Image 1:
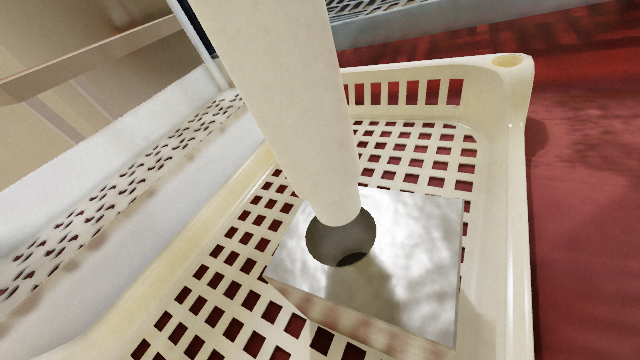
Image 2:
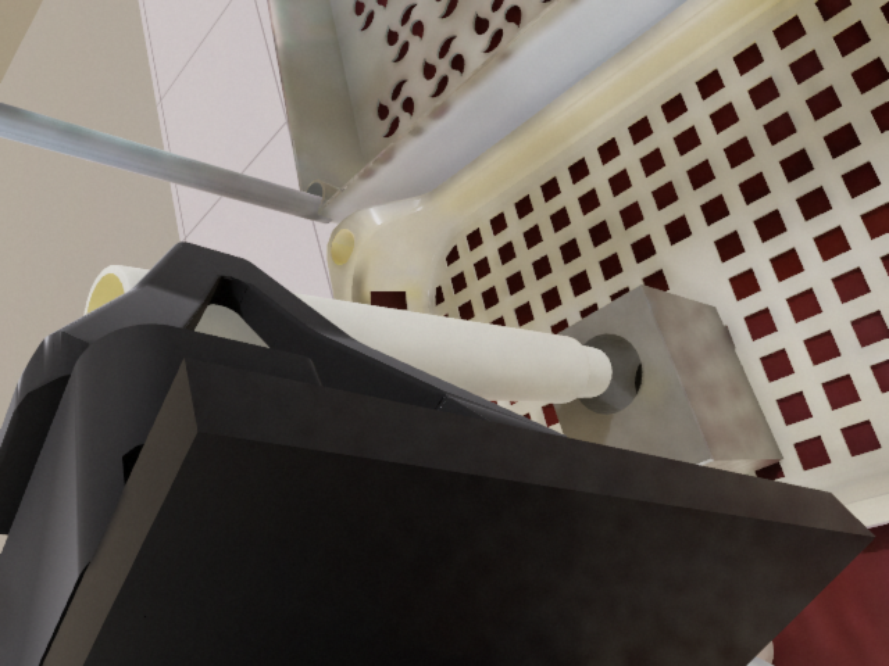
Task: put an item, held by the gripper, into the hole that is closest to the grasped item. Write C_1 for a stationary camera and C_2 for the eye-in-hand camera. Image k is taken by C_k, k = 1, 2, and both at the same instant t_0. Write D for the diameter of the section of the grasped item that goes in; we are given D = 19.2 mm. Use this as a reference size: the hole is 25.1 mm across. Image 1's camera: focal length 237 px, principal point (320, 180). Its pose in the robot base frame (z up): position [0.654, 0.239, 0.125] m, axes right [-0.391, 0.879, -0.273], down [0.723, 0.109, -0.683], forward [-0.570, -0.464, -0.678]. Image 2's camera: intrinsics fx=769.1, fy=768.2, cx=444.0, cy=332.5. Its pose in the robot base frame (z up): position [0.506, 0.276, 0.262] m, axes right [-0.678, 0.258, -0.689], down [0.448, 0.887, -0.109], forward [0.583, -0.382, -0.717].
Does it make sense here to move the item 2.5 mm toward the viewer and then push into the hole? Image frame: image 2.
Not yet. That move goes the wrong way. Shift the item 2.5 mm away from the viewer. Then push it straight in.
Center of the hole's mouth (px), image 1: (339, 231)
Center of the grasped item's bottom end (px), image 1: (337, 205)
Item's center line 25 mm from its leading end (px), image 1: (314, 144)
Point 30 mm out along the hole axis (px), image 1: (314, 169)
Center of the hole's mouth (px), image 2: (605, 373)
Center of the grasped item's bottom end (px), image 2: (590, 372)
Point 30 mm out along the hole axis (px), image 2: (548, 366)
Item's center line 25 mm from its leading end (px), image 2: (538, 367)
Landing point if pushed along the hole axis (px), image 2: (612, 375)
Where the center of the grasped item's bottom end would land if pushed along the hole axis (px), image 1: (345, 227)
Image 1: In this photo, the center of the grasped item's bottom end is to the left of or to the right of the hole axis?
Right
